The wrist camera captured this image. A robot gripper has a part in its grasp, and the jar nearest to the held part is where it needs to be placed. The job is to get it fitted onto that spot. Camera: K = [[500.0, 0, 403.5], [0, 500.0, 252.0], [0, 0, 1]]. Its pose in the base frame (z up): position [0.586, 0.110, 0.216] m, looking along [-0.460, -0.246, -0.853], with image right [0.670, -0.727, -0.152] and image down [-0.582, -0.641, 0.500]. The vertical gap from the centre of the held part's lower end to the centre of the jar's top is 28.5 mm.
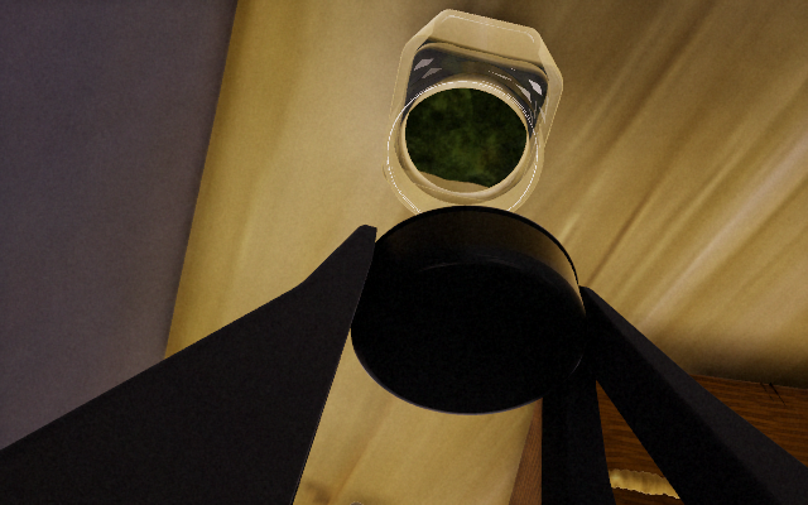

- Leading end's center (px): (464, 297)
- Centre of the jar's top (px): (461, 159)
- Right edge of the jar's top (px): (544, 166)
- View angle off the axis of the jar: 20°
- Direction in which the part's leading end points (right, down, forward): [0.08, -0.60, 0.80]
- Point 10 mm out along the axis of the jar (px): (459, 175)
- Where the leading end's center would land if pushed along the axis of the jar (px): (470, 231)
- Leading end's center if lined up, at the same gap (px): (453, 212)
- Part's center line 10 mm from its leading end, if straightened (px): (462, 328)
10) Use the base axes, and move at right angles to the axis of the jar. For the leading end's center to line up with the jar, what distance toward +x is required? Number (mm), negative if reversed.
11.4
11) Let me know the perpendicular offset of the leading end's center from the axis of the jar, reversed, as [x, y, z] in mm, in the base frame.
[11.4, 15.0, 0.0]
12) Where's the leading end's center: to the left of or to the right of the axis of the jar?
Right
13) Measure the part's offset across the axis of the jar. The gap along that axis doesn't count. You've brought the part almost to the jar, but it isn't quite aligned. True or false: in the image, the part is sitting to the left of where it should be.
False
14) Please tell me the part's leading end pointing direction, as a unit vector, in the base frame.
[0.04, 0.13, -0.99]
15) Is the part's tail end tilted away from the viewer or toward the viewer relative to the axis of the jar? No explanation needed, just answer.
Away
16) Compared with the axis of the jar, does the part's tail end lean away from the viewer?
Yes
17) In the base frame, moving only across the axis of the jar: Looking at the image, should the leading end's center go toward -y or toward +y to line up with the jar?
+y
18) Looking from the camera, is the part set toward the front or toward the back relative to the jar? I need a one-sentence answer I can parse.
It is set toward the back.
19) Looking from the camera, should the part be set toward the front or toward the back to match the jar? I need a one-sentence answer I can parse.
It should be set toward the front.
